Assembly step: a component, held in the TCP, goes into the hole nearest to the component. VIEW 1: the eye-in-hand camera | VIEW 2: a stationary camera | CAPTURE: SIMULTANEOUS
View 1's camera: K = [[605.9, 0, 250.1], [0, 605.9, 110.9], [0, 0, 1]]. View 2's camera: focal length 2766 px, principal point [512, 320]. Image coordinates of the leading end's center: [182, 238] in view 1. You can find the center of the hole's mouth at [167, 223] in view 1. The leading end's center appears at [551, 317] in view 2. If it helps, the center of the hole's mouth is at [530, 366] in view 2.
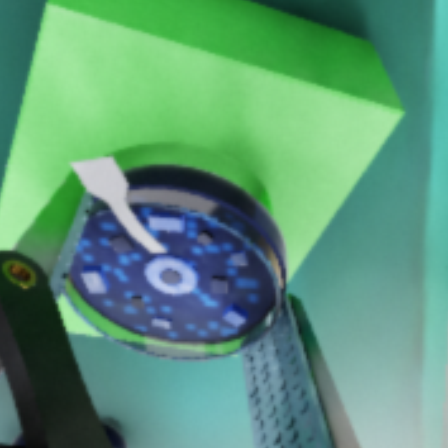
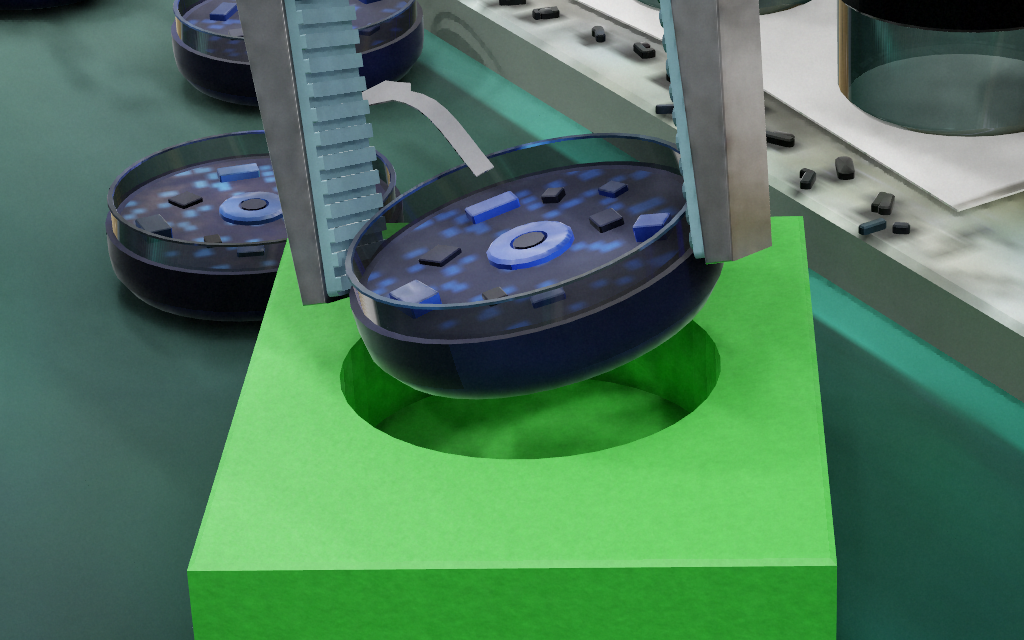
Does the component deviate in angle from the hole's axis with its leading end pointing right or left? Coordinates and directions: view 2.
Right
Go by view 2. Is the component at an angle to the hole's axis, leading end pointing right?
Yes
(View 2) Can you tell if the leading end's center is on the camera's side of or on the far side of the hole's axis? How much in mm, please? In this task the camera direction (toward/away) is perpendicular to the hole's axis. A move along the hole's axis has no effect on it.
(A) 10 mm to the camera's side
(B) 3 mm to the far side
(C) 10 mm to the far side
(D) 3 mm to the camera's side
B
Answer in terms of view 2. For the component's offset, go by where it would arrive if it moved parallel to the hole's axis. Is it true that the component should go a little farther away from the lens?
No
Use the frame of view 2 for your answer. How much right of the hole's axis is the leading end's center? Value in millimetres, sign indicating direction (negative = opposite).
4
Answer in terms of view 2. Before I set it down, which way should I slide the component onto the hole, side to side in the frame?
Left
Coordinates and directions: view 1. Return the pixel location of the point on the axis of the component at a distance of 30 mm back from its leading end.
[158, 319]
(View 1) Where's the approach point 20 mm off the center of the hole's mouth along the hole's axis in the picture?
[166, 274]
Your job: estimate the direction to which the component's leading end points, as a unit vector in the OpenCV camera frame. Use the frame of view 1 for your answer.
[0.12, -0.54, 0.83]
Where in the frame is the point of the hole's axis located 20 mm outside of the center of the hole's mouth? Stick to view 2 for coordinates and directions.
[525, 263]
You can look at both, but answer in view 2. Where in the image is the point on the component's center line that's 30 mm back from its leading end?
[507, 166]
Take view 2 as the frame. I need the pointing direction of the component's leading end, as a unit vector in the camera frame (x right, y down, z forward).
[0.26, 0.87, 0.43]
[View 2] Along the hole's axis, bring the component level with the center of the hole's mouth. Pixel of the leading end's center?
[553, 357]
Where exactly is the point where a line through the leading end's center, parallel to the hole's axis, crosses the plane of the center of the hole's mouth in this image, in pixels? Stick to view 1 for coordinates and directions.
[182, 219]
